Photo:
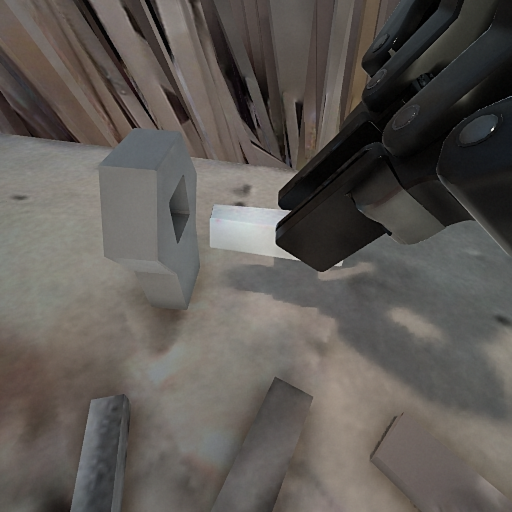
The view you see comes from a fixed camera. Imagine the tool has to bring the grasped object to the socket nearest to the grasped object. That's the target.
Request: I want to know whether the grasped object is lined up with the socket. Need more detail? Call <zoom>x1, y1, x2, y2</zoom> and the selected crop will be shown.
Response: <zoom>120, 110, 290, 280</zoom>
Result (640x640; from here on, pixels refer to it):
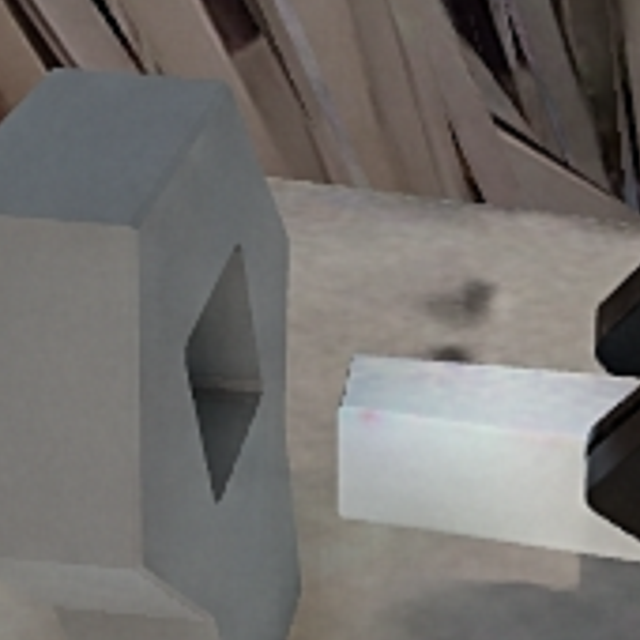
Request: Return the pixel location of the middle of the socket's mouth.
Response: (228, 374)
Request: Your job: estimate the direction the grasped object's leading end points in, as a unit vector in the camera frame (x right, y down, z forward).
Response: [-0.99, -0.11, 0.00]
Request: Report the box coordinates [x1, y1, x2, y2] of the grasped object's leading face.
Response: [327, 349, 351, 520]
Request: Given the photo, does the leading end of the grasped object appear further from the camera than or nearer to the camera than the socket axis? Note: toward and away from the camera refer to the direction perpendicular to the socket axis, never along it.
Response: Further
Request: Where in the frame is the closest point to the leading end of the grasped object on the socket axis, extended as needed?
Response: (335, 383)
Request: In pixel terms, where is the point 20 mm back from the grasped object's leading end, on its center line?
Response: (557, 458)
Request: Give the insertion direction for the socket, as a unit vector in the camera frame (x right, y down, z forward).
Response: [-1.00, -0.09, 0.03]
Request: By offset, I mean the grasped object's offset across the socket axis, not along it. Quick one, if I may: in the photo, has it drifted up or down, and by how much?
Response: Down, 4 mm
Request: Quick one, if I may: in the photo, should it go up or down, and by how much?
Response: Up, 4 mm
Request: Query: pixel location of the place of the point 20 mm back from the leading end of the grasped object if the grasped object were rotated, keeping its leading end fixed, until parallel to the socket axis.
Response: (558, 453)
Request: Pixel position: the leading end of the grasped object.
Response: (340, 434)
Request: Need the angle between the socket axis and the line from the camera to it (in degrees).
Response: 73 degrees
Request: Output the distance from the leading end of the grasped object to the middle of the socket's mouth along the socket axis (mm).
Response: 9 mm
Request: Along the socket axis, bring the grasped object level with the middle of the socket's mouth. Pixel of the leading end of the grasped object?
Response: (237, 425)
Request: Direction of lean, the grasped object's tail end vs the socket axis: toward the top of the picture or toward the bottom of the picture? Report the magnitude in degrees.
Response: Down, 1 degree
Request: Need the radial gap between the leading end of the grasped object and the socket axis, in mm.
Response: 6 mm
